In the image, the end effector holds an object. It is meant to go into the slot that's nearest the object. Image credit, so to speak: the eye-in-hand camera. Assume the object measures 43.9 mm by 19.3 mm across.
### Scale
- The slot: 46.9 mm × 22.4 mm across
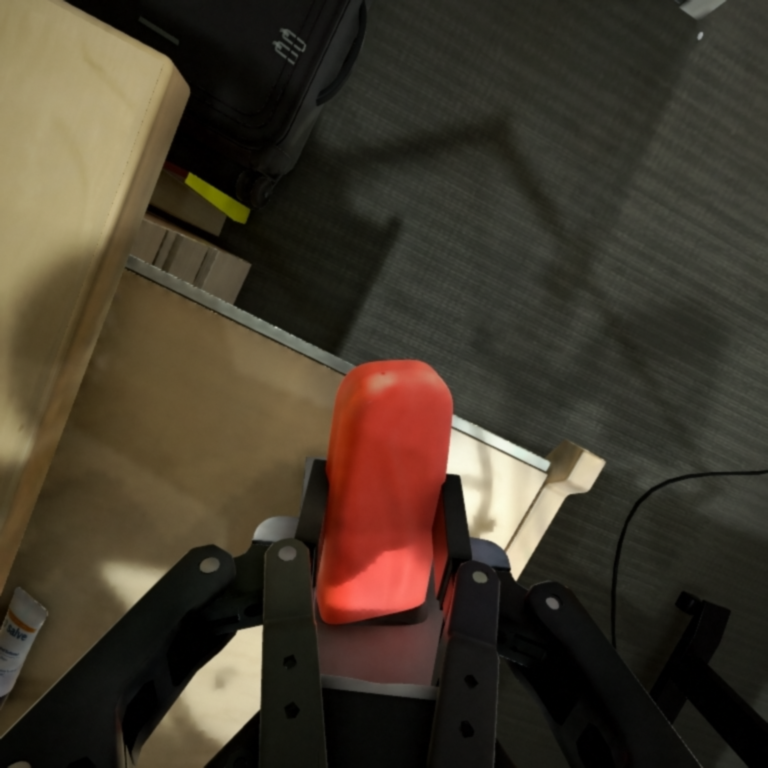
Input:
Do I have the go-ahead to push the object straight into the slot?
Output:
Not yet. Twist the object 13° clockwise, as seen from its rear end. Then push it straight in.

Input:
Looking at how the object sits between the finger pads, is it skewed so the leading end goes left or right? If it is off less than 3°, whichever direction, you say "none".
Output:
none

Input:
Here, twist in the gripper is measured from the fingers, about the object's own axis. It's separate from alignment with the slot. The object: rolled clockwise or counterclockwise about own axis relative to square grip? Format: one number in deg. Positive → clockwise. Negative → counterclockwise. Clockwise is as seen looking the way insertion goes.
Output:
-19

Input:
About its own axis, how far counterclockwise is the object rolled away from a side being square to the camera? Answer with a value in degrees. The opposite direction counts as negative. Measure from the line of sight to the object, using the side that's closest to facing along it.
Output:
+22

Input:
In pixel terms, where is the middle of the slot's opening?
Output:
x=371, y=600

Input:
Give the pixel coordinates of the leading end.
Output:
x=371, y=596

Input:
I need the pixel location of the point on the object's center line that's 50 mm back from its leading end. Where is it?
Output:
x=381, y=505

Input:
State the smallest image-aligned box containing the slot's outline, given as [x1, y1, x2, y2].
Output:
[313, 577, 428, 625]

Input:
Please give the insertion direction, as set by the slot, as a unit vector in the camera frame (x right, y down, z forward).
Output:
[-0.10, 0.87, 0.47]

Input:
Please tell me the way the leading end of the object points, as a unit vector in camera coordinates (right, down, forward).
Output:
[-0.09, 0.87, 0.48]

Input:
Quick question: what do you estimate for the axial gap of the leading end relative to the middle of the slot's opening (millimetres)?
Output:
3 mm

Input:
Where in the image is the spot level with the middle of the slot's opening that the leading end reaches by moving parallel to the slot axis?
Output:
x=370, y=600

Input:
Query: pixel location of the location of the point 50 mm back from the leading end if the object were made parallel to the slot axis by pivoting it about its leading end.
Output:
x=384, y=505

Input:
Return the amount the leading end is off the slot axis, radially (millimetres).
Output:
0 mm

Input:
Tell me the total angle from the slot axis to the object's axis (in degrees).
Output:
1°
